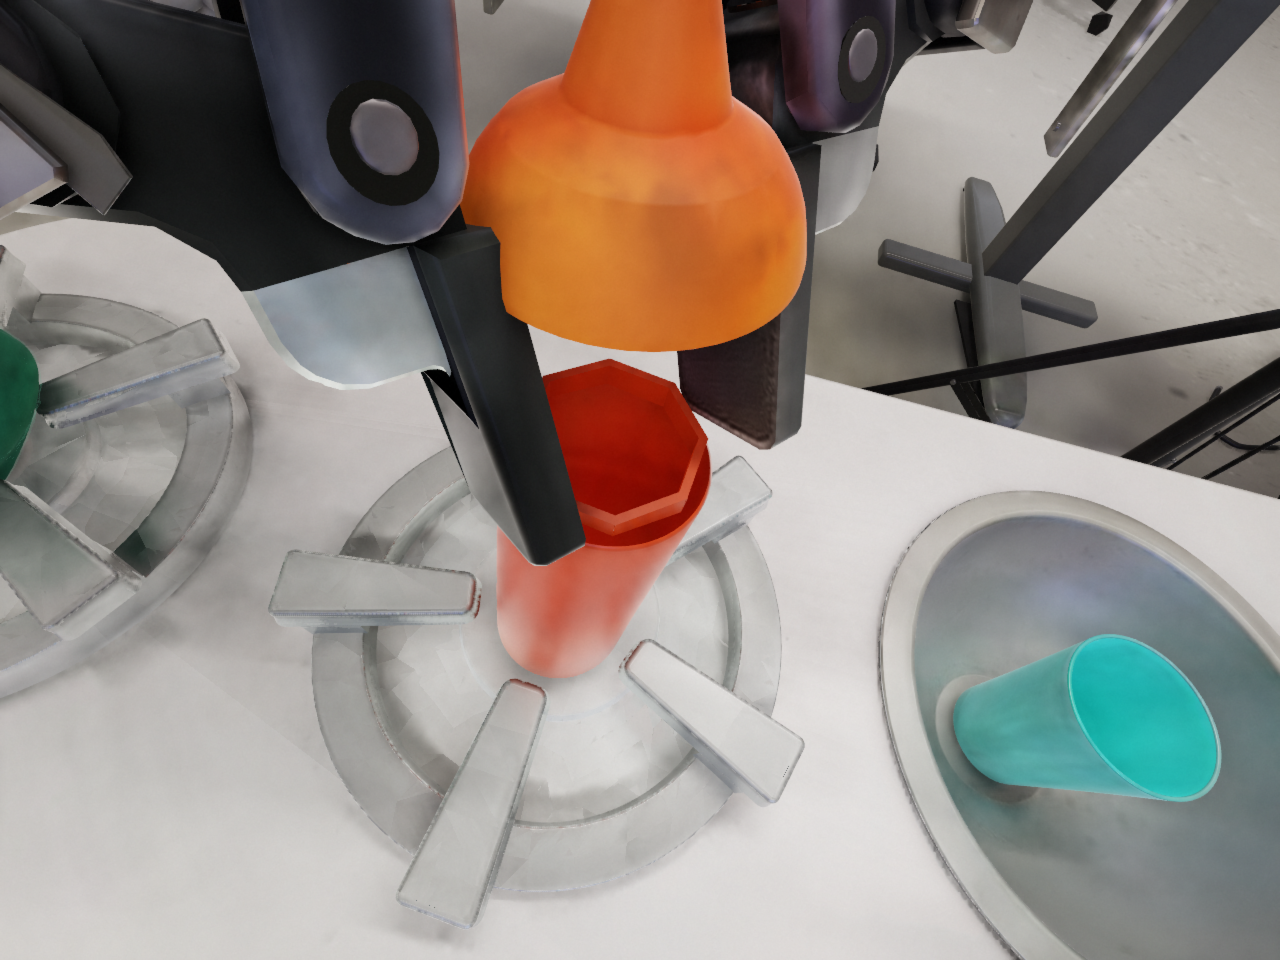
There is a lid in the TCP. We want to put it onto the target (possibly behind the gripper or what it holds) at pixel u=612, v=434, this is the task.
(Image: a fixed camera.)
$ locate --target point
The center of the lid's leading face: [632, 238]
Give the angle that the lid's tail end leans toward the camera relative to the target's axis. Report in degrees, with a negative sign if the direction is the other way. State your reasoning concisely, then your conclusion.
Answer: If it were straight, the lid would be seen about 53° from end-on
It's seen about 58° from end-on
Its tail end leans 58 - 53 = 5° away from the camera, so its bottom points toward the camera
Final answer: -5

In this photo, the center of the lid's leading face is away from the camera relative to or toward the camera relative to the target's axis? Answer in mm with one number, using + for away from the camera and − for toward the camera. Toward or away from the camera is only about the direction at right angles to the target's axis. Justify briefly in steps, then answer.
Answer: Bottom at [632, 238], target at [612, 434]
Gap along the axis ≈ 32.1 mm
Pushed straight on, it lands at [603, 418]
Its miss has a component of 14.1 px away from the camera
Scale that way ≈ 5.42 px/mm
Offset = 14.1 / 5.42 = 2.6 mm
Final answer: 2.6

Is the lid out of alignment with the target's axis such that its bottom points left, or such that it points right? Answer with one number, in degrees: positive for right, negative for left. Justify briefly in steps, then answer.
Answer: Bottom at [632, 238]
10 mm back along its center line: [640, 134]
If it were straight, that would be at [648, 140]
The difference has a component of 9.5 px left
At about 11.4 px/mm, that's 9.5 / 11.4 = 0.8 mm
Its tail end leans asin(0.8 / 10) = 5° that way, so its bottom points right
Final answer: 5
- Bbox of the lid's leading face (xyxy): [455, 153, 802, 358]
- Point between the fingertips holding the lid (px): [640, 466]
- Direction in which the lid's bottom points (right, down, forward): [-0.08, 0.56, 0.82]
